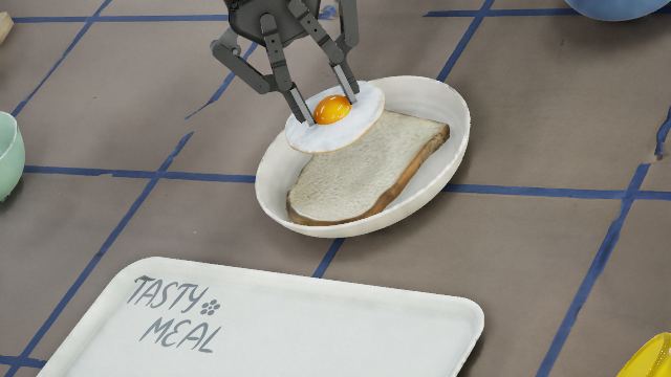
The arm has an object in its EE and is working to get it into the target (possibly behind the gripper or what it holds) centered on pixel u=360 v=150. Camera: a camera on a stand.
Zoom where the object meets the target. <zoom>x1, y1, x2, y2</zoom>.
<zoom>130, 0, 500, 370</zoom>
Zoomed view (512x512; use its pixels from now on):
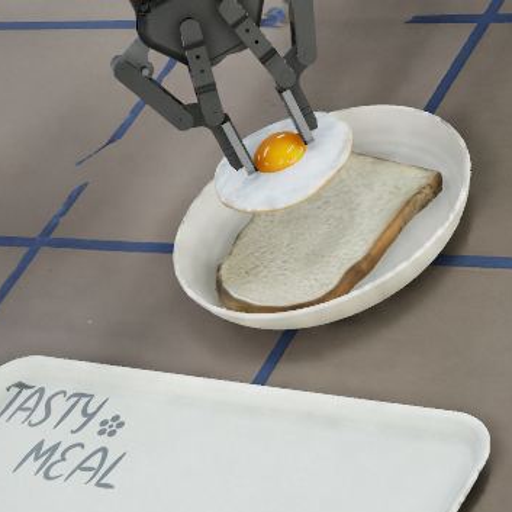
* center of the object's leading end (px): (286,165)
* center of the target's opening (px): (319,207)
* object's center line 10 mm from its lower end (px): (280,153)
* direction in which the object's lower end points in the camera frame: [0.37, 0.74, 0.56]
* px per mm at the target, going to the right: 1.6
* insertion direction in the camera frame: [0.36, 0.73, 0.58]
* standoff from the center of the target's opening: 33.4 mm
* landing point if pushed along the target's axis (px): (305,205)
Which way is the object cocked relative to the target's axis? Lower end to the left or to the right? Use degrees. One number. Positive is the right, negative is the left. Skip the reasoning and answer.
1
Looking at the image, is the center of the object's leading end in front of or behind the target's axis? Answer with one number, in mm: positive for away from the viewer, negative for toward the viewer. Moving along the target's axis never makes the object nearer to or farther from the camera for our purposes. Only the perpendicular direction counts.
8.2
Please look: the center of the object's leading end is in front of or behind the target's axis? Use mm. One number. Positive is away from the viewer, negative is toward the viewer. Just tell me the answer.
8.2
